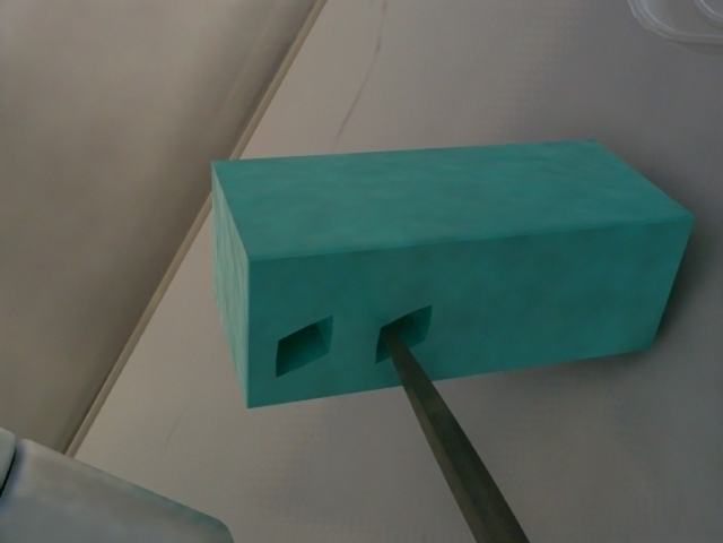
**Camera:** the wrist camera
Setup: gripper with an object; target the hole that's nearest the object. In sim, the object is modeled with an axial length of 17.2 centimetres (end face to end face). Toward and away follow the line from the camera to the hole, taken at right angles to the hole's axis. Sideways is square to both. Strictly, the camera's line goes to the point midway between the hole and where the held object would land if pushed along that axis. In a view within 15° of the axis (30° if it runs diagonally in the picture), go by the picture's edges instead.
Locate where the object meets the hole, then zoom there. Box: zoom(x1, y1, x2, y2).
zoom(260, 230, 470, 440)
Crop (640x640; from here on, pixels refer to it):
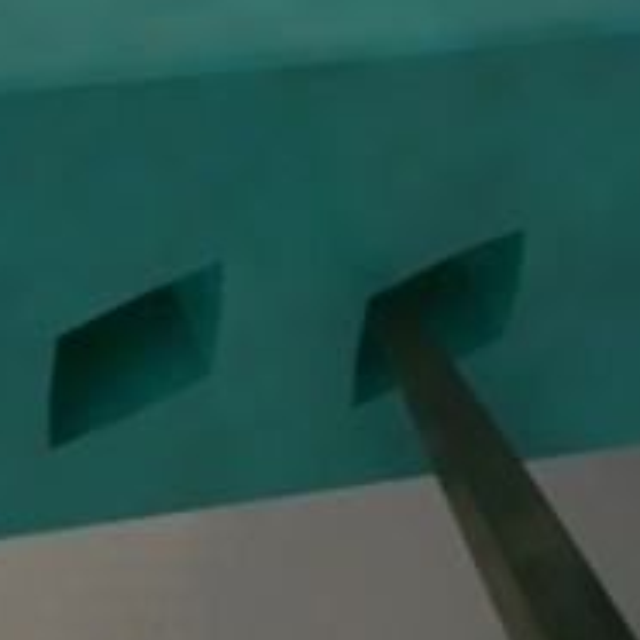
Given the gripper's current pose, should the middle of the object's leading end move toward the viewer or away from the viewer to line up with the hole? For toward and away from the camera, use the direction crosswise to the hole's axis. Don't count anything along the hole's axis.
Away
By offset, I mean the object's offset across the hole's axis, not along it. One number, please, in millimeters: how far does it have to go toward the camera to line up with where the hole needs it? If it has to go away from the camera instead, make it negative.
-3.4 mm
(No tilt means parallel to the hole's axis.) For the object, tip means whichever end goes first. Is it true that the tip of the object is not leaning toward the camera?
No
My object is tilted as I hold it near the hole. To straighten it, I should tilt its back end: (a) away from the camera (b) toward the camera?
b
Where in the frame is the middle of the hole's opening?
[438, 317]
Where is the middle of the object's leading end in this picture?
[386, 307]
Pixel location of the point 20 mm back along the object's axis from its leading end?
[532, 574]
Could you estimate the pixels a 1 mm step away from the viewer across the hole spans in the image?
13.3
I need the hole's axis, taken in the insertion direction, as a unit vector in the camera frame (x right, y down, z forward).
[-0.30, -0.53, 0.79]
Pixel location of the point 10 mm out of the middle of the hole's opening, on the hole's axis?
[504, 430]
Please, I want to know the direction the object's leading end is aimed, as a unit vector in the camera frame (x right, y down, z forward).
[-0.33, -0.59, 0.74]
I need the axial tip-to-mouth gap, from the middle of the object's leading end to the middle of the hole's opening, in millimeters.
0.9 mm
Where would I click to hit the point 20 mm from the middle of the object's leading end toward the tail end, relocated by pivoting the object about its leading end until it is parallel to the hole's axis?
[524, 553]
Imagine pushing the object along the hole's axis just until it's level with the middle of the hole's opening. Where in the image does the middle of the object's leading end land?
[381, 297]
